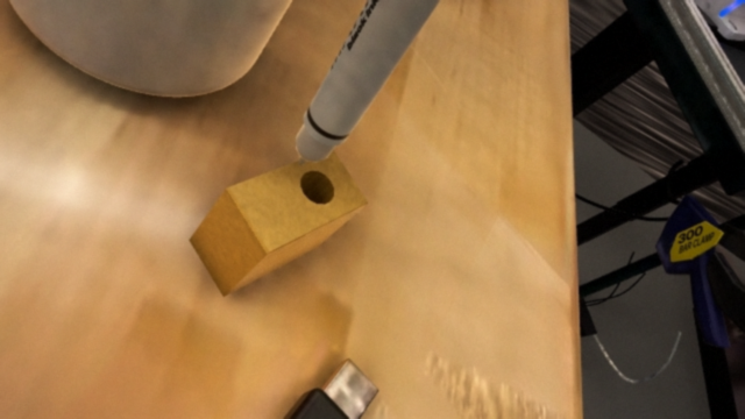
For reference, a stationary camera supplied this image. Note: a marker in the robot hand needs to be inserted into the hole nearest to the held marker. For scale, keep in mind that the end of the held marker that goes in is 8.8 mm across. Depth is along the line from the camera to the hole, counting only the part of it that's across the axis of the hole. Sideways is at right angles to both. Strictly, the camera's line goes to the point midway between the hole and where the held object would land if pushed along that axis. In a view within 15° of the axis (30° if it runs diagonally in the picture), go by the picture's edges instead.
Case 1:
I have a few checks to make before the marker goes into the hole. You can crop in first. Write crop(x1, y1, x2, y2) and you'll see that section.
crop(220, 90, 380, 250)
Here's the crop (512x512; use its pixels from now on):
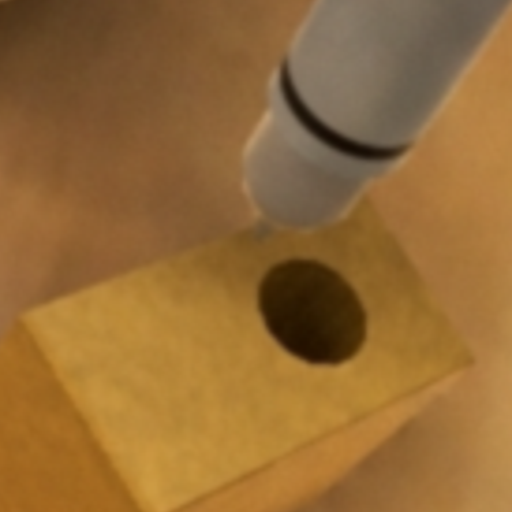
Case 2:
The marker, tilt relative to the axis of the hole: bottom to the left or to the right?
right
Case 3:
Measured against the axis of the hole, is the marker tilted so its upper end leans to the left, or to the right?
left
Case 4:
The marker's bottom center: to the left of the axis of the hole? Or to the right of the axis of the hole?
left
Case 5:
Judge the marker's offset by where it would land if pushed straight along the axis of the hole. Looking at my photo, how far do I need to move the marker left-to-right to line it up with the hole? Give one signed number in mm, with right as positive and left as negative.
+7 mm
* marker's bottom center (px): [259, 236]
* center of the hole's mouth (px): [313, 311]
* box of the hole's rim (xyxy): [258, 258, 366, 365]
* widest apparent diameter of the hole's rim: 122 px
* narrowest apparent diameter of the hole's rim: 91 px
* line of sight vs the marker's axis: 42 degrees
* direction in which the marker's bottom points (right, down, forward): [-0.46, 0.50, 0.74]
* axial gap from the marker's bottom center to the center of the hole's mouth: 4 mm
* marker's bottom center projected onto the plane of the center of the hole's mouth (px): [236, 263]
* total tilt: 5 degrees
